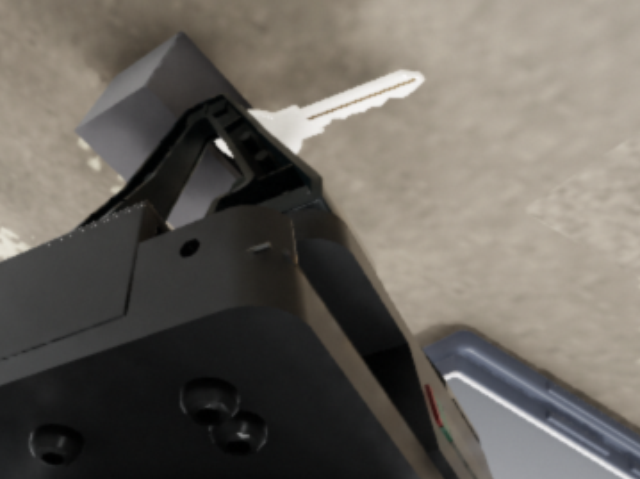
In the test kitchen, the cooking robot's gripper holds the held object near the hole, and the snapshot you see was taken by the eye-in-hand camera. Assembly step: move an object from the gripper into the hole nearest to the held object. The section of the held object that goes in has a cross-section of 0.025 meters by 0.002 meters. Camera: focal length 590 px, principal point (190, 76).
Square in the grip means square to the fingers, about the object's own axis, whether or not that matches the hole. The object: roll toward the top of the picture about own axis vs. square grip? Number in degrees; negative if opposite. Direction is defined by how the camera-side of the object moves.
-15
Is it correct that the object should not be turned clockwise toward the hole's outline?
No
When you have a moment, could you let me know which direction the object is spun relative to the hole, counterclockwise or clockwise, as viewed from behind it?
Counterclockwise
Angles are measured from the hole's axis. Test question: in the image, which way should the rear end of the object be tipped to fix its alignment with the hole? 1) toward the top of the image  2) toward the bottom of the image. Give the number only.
1
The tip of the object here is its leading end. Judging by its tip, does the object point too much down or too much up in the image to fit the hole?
up
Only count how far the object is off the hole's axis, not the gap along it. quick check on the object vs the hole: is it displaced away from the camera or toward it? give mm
toward the camera, 7 mm
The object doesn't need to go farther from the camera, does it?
Yes, it does.
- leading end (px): (224, 150)
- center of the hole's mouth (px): (227, 151)
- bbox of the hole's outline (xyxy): [193, 113, 258, 188]
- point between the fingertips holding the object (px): (232, 149)
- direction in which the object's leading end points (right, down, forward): [-0.69, 0.36, 0.63]
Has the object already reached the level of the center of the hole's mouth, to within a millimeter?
no
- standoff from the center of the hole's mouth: 5 mm
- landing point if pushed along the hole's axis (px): (213, 155)
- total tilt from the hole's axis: 3°
